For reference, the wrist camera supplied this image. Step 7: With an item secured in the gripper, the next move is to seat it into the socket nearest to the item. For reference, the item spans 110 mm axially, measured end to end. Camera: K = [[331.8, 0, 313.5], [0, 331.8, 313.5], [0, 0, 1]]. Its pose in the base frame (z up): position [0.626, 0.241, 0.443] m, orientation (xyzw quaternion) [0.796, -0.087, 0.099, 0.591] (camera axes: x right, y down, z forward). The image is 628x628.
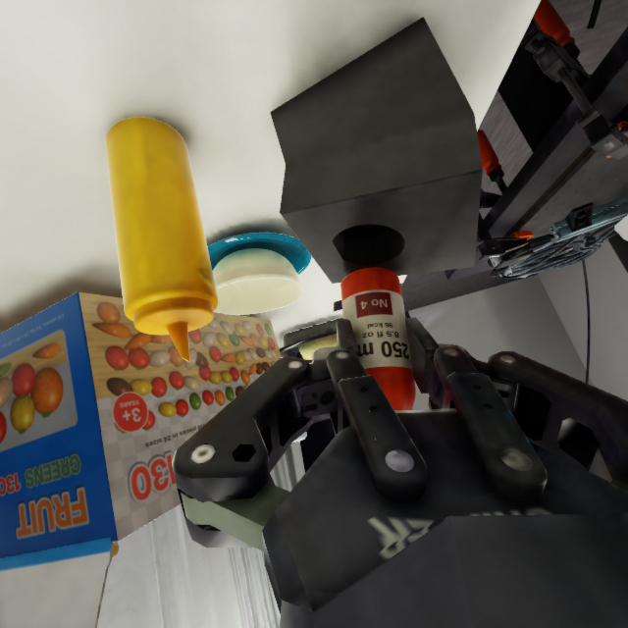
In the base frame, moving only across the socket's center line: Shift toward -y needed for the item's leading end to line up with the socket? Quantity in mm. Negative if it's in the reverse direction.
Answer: -23.7
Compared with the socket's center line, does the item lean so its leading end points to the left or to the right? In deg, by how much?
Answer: 6° left
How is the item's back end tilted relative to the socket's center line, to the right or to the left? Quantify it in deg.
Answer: 6° right
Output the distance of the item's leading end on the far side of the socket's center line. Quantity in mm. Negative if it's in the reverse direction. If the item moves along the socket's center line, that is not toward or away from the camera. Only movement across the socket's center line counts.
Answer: 24.1
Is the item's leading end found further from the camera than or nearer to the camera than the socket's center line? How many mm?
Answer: 24.1 mm further
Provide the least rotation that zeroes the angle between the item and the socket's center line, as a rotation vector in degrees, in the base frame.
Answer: [2, -6, 1]
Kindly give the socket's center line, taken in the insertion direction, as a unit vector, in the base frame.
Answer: [0.32, -0.08, -0.94]
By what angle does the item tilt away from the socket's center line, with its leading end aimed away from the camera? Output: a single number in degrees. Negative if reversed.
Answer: 1
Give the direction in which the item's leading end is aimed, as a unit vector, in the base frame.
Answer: [0.22, -0.12, -0.97]
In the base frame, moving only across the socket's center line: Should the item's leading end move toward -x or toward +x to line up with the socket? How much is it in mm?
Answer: 3.1 mm -x
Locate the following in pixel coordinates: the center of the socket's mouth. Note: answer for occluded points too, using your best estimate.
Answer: x=367, y=246
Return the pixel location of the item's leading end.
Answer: x=368, y=280
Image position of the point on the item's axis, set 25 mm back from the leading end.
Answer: x=373, y=321
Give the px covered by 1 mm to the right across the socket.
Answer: 2.0
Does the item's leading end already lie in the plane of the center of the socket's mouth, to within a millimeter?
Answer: no
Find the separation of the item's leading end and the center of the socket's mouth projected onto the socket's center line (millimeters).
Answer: 6.2
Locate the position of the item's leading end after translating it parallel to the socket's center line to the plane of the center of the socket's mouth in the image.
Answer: x=368, y=270
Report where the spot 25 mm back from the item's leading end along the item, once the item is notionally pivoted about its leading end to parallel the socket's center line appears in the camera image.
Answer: x=368, y=322
